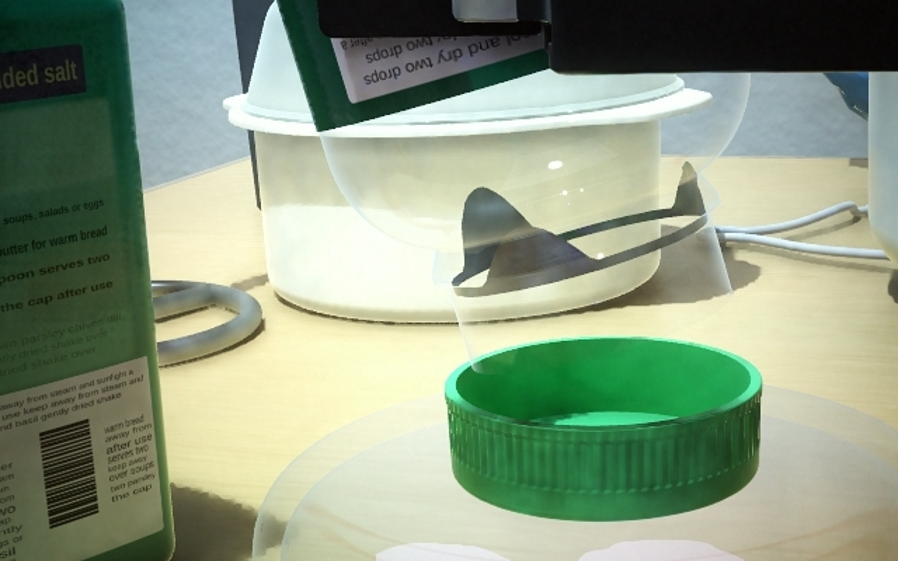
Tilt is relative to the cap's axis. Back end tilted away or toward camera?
away

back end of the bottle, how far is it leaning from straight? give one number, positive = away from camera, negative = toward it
+4°

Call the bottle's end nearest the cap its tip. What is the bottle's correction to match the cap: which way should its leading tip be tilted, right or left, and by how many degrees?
Left, 14 degrees

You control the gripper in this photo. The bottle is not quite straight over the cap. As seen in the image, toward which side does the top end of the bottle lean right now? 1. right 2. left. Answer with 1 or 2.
2

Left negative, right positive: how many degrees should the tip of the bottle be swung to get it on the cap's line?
-14°
